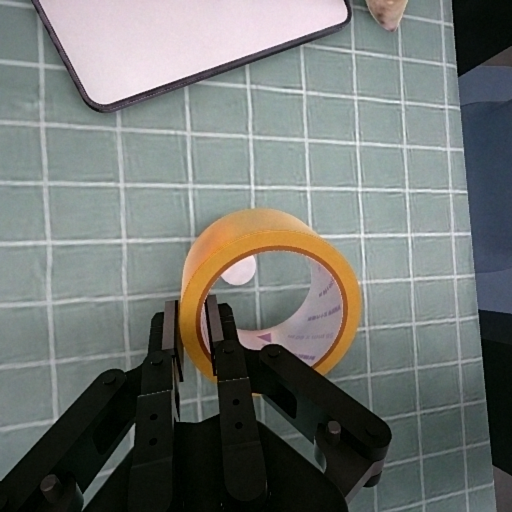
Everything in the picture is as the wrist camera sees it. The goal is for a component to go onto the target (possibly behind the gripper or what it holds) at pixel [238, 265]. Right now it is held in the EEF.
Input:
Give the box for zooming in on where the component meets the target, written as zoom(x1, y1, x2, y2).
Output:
zoom(160, 180, 380, 400)
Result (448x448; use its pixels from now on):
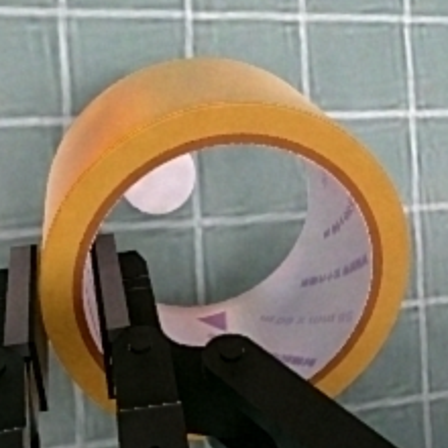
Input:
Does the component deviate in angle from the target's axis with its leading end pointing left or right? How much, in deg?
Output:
7° right
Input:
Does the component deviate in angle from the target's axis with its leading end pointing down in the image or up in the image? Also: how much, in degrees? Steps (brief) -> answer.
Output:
Leading end at [197, 203]
50 mm back along its center line: [228, 276]
If it were straight, that would be at [256, 211]
The difference has a component of 66.3 px down in the image
At about 3.94 px/mm, that's 66.3 / 3.94 = 16.8 mm
Its tail end leans asin(16.8 / 50) = 20° that way, so its leading end points up in the image
Answer: 20° up
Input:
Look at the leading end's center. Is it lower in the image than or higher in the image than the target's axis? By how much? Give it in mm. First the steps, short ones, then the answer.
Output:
Leading end at [197, 203], target at [159, 174]
Gap along the axis ≈ 33.0 mm
Pushed straight on, it lands at [170, 200]
Its miss has a component of 26.0 px down in the image
Scale that way ≈ 2.78 px/mm
Offset = 26.0 / 2.78 = 9.4 mm
Answer: 9.4 mm lower
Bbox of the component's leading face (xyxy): [45, 56, 339, 333]
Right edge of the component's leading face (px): [338, 208]
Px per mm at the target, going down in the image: 2.8
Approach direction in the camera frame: [-0.30, 0.02, 0.95]
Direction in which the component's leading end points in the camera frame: [-0.16, -0.31, 0.94]
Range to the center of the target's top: 26.8 cm
